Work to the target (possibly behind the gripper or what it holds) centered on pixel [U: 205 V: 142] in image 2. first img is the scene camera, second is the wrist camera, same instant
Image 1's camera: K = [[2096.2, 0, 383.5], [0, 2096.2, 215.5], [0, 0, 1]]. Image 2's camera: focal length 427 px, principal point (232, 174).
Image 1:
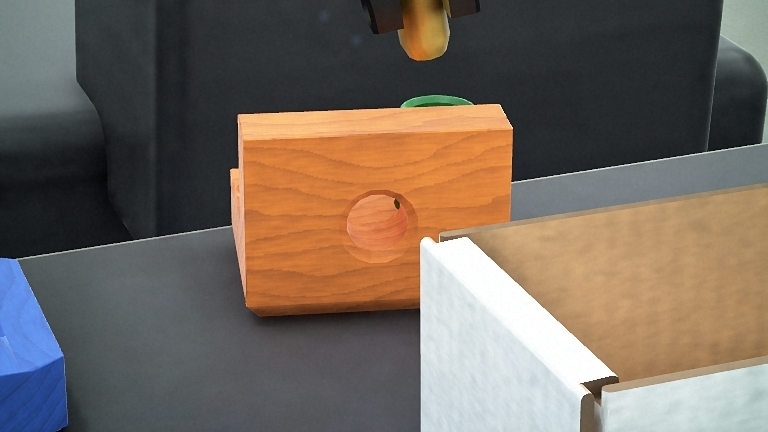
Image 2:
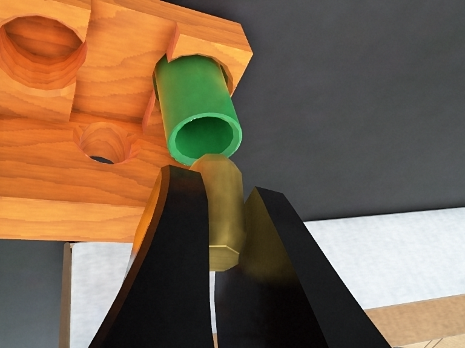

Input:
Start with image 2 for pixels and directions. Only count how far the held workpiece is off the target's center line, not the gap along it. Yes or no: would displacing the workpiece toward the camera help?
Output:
No
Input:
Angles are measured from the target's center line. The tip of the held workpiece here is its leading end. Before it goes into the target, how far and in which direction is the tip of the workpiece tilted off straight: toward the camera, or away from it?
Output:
6° away from the camera
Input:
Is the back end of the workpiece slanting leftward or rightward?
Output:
It slants leftward.
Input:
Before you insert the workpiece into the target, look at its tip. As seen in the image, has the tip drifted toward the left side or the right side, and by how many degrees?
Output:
The right side, 9 degrees
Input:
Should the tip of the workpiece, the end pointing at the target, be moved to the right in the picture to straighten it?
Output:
No
